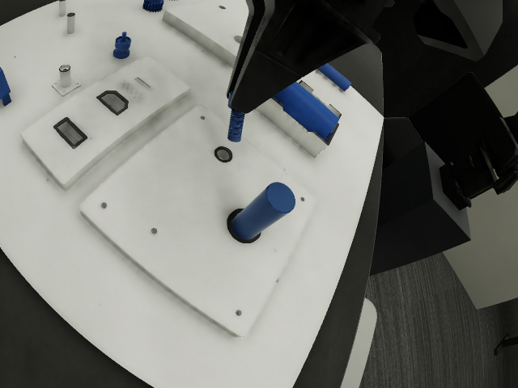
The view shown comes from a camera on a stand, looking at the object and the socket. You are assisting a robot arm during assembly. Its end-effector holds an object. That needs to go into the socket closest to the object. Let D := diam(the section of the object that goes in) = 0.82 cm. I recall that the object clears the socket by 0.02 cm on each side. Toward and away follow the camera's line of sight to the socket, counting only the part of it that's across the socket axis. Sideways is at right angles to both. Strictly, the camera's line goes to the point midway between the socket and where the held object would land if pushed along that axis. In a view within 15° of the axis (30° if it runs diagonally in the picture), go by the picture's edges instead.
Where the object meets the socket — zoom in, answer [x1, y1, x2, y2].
[180, 80, 280, 180]
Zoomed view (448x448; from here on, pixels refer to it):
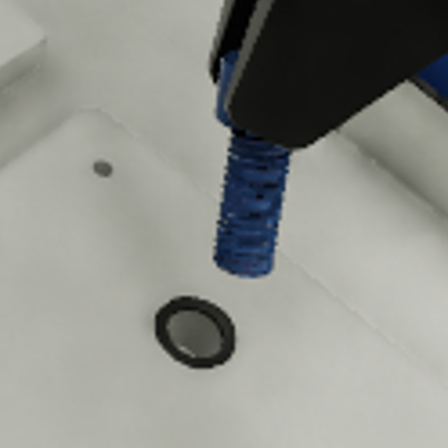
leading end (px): (242, 265)
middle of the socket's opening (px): (196, 332)
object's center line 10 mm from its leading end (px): (252, 197)
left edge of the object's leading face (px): (213, 258)
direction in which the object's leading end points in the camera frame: [-0.18, 0.79, 0.59]
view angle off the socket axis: 40°
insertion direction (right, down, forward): [-0.44, 0.43, 0.79]
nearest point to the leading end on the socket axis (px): (241, 261)
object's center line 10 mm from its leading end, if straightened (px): (271, 219)

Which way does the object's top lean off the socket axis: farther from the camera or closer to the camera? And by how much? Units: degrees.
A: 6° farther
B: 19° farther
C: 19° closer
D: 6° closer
B

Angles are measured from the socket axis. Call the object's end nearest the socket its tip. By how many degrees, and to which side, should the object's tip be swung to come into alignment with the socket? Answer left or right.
22 degrees, left
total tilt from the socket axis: 28°
